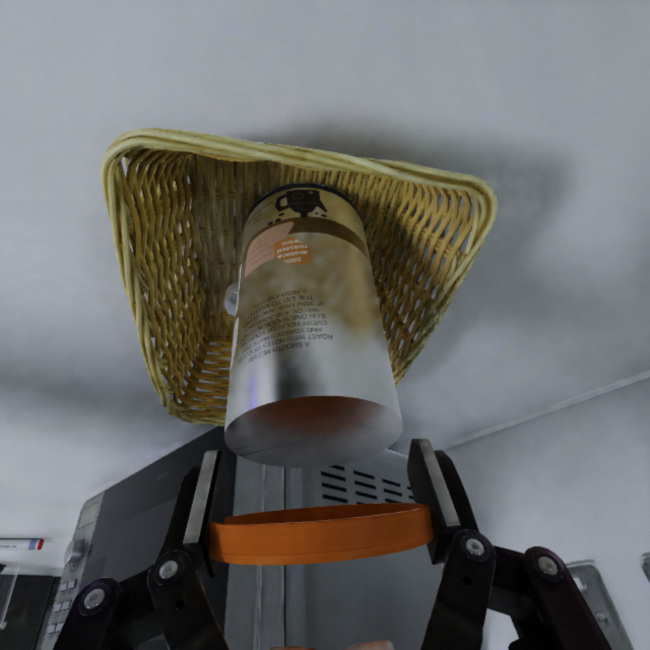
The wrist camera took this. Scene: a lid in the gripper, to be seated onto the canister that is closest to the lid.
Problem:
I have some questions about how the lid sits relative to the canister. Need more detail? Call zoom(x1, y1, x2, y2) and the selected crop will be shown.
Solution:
zoom(160, 290, 490, 620)
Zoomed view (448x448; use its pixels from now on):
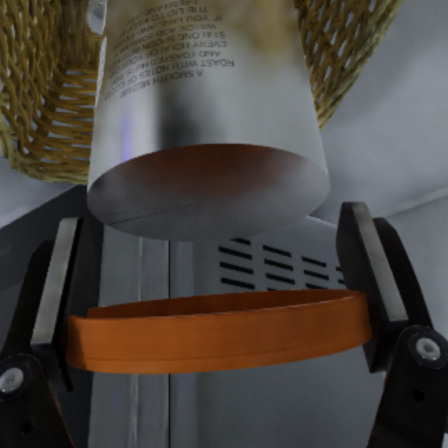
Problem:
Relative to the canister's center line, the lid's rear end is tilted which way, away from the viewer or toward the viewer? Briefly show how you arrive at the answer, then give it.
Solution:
If it were straight, the lid would be seen about 77° from end-on
It's seen about 93° from end-on
Its rear end leans 93 - 77 = 16° away from the viewer, so its leading end points toward the viewer
Answer: away
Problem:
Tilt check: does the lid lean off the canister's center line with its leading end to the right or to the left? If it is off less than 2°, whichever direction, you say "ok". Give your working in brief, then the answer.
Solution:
Leading end at [217, 301]
10 mm back along its center line: [220, 344]
If it were straight, that would be at [220, 344]
The difference has a component of 0.2 px to the right
At about 3.95 px/mm, that's 0.2 / 3.95 = 0.1 mm
Its rear end leans asin(0.1 / 10) = 1° that way, so its leading end points to the left
Answer: ok
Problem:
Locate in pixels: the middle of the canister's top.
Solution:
[210, 201]
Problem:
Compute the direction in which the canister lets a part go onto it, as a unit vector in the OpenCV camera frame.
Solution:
[-0.07, -0.78, 0.62]
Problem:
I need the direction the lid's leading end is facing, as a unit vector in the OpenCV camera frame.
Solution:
[-0.07, -0.93, 0.37]
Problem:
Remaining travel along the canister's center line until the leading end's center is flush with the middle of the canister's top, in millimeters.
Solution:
29.0 mm
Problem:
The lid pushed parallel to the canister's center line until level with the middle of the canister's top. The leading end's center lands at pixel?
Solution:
[212, 196]
